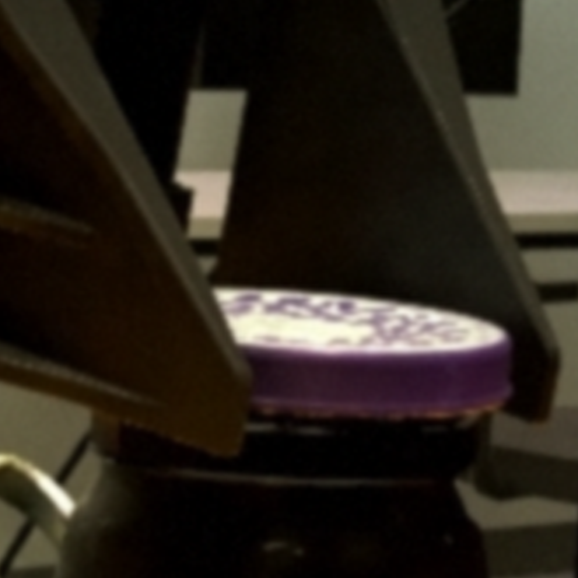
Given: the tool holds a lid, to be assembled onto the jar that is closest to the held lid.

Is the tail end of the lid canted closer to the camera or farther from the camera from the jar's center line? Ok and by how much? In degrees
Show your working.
If it were straight, the lid would be seen about 83° from end-on
It's seen about 81° from end-on
Its tail end leans 83 - 81 = 2° closer to the camera, so its leading end points farther from the camera
So: closer, 2°
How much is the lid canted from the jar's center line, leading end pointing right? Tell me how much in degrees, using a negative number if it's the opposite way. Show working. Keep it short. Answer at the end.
Leading end at (291, 379)
10 mm back along its center line: (296, 314)
If it were straight, that would be at (294, 313)
The difference has a component of 1.5 px right
At about 6.61 px/mm, that's 1.5 / 6.61 = 0.2 mm
Its tail end leans asin(0.2 / 10) = 1° that way, so its leading end points left
So: -1
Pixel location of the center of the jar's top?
(285, 406)
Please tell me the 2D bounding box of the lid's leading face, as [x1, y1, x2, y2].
[72, 344, 510, 417]
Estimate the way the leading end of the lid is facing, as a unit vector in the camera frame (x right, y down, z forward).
[-0.06, 0.99, 0.14]
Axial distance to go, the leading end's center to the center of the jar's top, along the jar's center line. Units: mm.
6.0 mm
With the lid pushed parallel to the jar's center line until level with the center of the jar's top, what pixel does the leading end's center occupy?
(289, 418)
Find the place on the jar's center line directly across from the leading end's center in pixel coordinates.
(287, 368)
